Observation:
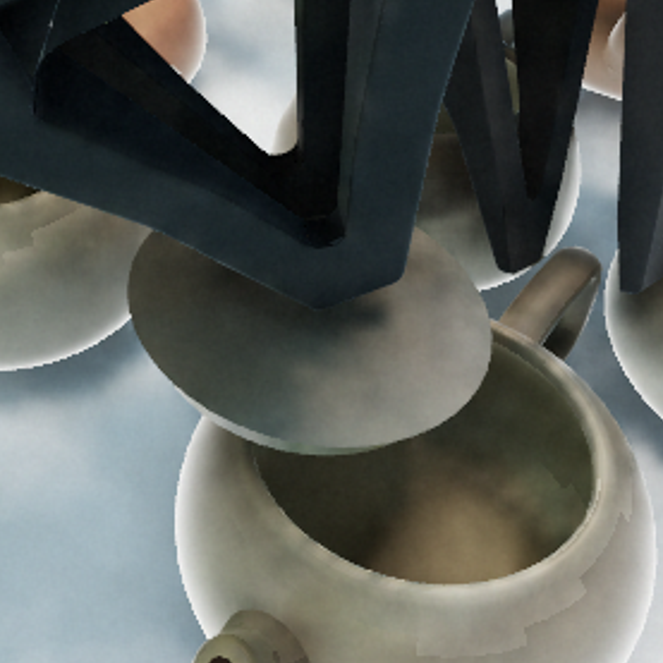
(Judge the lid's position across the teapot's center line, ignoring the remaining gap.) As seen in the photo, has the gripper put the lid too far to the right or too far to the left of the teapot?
It has put it too far to the left.
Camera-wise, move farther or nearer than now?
Nearer
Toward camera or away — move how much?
12 mm toward the camera.
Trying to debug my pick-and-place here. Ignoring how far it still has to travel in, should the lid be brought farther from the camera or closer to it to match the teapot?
Closer
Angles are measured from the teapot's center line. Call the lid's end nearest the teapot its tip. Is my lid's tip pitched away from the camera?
No.
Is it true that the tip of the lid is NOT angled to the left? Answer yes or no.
no
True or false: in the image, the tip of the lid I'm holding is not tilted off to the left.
False
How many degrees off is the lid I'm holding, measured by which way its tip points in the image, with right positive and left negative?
-10°
